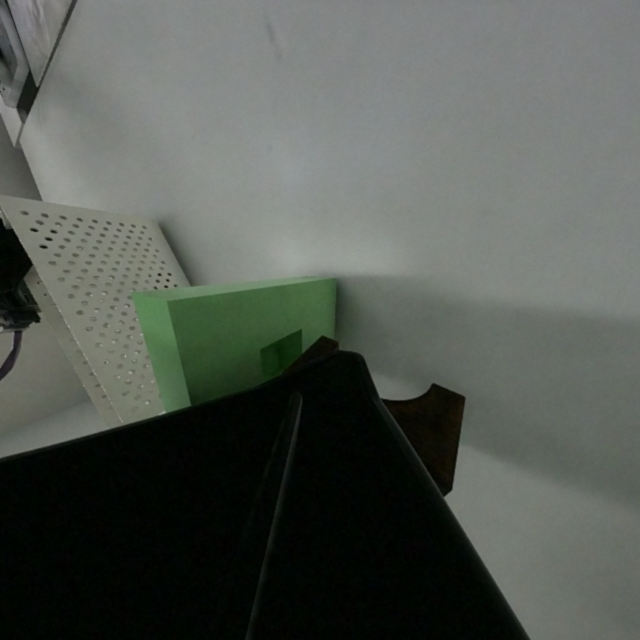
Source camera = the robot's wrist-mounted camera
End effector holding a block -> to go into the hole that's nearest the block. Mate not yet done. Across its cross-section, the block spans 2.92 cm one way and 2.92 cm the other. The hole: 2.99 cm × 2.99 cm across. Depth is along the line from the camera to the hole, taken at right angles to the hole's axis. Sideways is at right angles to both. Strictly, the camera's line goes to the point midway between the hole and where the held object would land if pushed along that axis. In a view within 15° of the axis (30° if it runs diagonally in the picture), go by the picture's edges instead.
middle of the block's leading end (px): (306, 373)
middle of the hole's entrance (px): (285, 364)
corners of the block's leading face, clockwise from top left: (278, 374), (322, 334), (325, 372), (290, 412)
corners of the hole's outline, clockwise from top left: (259, 349), (302, 328), (302, 375), (265, 408)
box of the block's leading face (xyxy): [278, 334, 325, 412]
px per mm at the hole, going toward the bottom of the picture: 2.1
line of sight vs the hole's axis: 55°
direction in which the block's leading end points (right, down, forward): [-0.80, -0.30, 0.52]
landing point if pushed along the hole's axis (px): (288, 366)
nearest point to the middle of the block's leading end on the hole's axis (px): (303, 371)
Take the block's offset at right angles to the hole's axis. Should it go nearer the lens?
Yes
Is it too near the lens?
No
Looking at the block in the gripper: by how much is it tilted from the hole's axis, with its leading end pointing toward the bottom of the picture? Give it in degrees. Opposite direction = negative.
-9
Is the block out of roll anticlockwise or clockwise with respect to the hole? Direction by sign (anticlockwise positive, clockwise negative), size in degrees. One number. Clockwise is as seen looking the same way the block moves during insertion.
+18
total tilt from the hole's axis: 9°
